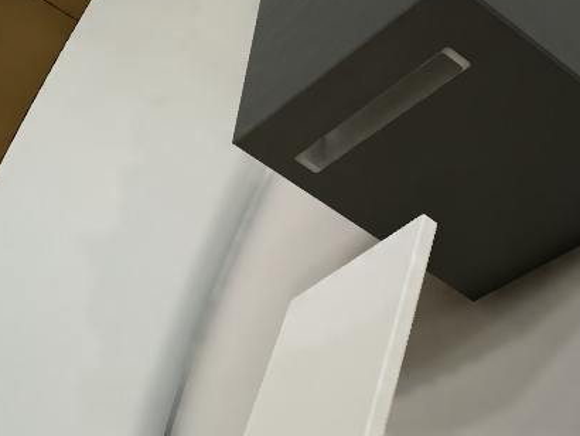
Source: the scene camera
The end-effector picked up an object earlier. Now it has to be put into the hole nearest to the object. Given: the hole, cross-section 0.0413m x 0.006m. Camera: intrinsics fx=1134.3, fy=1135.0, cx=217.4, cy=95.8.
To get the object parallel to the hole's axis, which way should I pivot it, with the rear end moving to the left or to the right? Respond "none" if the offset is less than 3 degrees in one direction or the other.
Right

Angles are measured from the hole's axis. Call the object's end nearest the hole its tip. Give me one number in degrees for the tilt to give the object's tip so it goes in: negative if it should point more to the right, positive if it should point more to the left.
+10°

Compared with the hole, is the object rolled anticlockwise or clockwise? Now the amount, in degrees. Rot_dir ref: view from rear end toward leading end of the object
5 degrees anticlockwise

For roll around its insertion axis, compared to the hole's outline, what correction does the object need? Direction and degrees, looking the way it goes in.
Clockwise 5°

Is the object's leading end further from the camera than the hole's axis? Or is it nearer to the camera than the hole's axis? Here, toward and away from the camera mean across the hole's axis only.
Nearer

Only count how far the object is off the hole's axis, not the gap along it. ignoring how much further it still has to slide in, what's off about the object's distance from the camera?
it's too close

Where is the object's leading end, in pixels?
(360, 261)

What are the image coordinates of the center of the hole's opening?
(377, 114)

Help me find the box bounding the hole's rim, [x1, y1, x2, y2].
[299, 51, 464, 169]

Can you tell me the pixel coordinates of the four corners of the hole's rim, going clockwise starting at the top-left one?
(299, 155), (442, 51), (464, 68), (320, 169)

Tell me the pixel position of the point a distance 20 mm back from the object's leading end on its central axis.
(331, 355)

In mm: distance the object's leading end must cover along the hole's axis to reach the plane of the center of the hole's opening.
39.4 mm

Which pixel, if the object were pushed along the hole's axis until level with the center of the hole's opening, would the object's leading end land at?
(372, 104)
